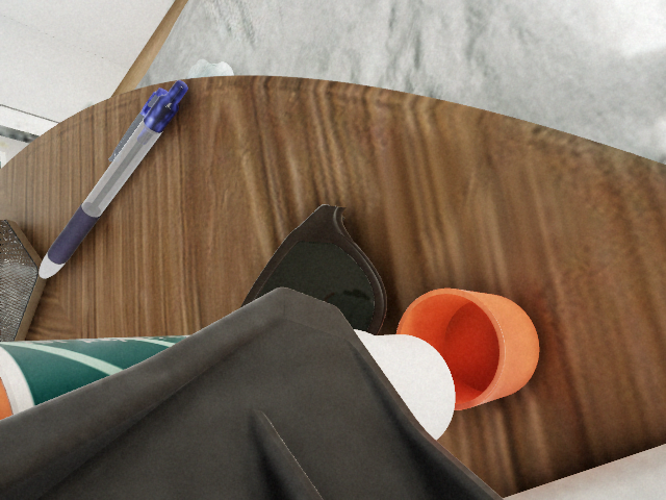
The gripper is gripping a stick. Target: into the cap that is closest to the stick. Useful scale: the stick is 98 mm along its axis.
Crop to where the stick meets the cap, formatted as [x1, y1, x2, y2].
[340, 220, 620, 500]
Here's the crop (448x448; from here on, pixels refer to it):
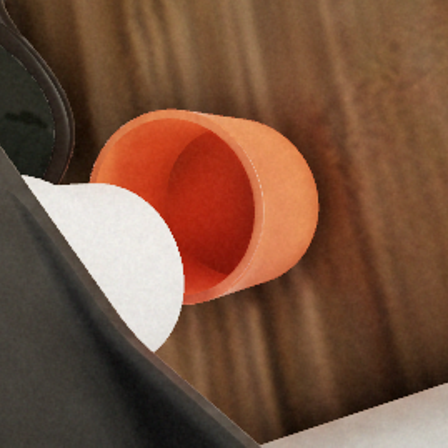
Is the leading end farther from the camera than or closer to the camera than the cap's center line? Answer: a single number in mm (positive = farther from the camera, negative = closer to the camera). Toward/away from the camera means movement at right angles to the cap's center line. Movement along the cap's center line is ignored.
7.1
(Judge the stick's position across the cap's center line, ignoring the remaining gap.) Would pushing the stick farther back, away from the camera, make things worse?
Yes
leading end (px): (100, 273)
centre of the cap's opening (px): (169, 205)
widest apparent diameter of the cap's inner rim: 179 px
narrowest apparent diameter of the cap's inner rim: 157 px
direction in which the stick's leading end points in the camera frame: [0.60, 0.10, 0.80]
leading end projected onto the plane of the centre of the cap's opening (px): (133, 266)
